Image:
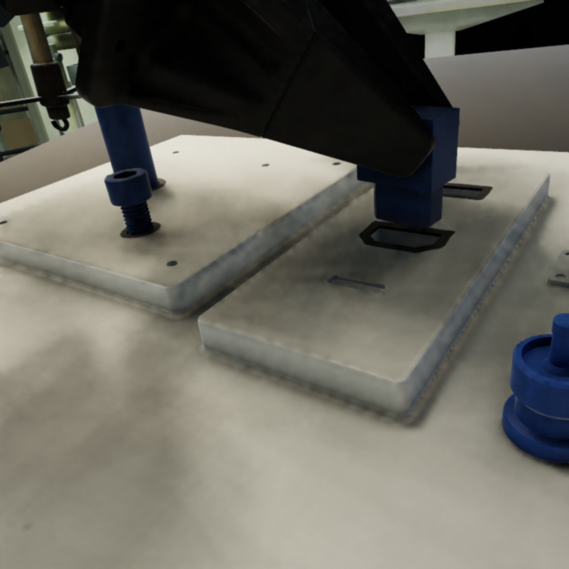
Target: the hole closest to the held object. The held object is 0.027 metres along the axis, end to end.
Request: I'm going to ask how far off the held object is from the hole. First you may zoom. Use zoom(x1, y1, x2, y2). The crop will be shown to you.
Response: zoom(340, 150, 470, 280)
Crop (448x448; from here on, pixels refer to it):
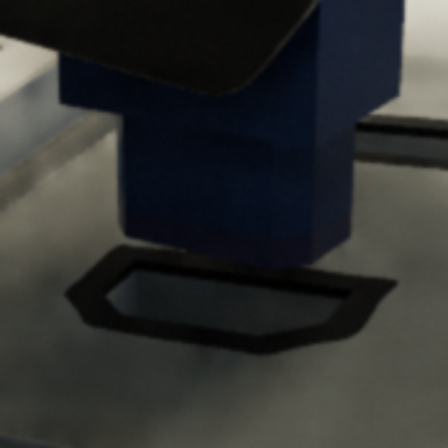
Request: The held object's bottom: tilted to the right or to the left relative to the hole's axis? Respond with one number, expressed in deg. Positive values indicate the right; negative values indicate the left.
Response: -1.1
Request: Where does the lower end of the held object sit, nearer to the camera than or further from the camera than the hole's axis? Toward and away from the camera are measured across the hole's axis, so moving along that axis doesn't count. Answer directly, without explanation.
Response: Nearer
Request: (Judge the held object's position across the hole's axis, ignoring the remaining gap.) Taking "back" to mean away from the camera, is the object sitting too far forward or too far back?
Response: too far forward
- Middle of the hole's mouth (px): [215, 298]
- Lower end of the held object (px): [224, 234]
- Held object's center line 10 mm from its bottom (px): [225, 106]
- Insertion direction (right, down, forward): [0.12, 0.87, 0.48]
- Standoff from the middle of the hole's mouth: 0.0064 m
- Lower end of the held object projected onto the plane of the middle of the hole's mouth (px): [225, 311]
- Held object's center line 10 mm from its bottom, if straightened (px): [222, 106]
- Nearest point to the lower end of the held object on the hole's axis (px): [214, 222]
